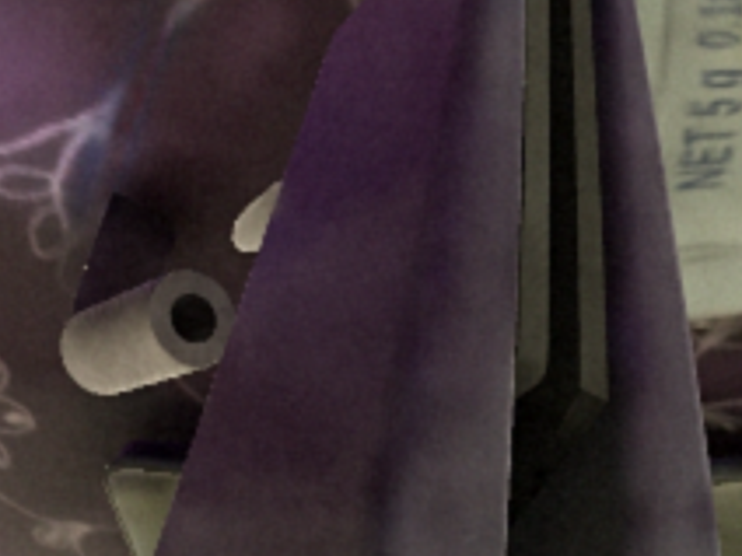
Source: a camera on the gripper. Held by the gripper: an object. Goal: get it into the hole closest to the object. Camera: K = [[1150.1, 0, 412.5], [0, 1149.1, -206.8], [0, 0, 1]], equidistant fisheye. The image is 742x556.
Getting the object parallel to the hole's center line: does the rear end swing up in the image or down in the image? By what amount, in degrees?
Hard to tell from this view: probably between 6 deg up and 24 deg down. I'd look again from closer, or from another side.
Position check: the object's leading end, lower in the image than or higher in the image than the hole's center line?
higher
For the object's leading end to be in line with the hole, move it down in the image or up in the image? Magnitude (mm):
down, 5.9 mm
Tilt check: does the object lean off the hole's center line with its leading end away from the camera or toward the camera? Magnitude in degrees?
Unclear from this view: probably between 32 deg toward and 4 deg away. A closer look or another angle would help.
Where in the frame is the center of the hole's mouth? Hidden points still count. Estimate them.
(193, 318)
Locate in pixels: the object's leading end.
(240, 243)
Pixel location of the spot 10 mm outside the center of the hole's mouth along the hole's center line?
(238, 301)
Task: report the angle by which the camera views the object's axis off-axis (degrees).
43 deg
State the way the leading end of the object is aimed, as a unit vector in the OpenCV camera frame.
[-0.58, 0.70, 0.41]
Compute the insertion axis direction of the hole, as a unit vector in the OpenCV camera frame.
[-0.64, 0.53, 0.56]
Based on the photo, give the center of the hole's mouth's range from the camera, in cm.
14.2 cm
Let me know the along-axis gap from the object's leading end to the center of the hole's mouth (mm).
14.8 mm
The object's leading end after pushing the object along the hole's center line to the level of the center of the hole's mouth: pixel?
(174, 273)
